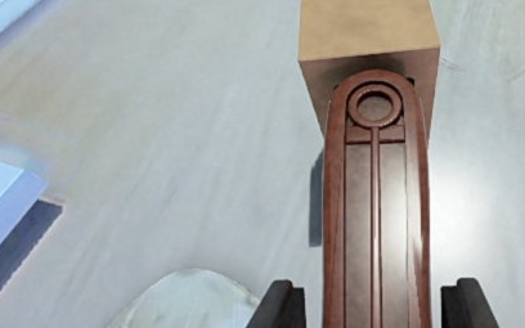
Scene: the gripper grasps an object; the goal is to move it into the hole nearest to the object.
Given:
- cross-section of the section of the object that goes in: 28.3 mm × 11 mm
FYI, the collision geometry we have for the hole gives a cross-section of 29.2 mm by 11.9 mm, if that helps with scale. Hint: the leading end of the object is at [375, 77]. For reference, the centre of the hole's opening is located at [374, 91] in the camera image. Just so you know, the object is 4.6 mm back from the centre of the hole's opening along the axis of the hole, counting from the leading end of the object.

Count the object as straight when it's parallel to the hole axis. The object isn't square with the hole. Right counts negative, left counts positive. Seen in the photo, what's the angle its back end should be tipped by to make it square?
-4.7°
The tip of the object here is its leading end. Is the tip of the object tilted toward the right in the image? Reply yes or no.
yes
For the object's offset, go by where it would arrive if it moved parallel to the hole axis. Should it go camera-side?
No.
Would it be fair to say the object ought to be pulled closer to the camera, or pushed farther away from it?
pushed
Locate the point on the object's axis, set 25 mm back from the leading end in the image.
[375, 145]
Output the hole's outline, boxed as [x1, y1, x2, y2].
[332, 76, 415, 104]
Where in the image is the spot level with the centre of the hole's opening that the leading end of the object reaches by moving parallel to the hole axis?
[373, 66]
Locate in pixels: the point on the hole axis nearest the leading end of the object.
[375, 101]
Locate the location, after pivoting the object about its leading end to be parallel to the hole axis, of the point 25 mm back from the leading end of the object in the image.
[382, 145]
